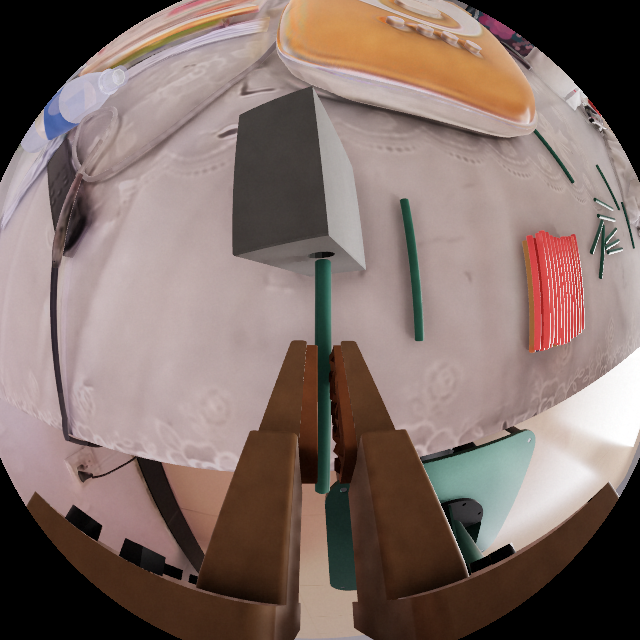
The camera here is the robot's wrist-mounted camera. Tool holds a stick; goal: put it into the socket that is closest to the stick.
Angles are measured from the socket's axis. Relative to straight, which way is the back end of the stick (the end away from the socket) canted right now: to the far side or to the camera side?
Camera side
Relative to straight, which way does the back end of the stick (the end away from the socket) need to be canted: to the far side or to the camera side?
Far side
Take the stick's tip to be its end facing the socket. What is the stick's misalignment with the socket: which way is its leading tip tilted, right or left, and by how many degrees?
Right, 5 degrees
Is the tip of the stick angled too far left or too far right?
Too far right
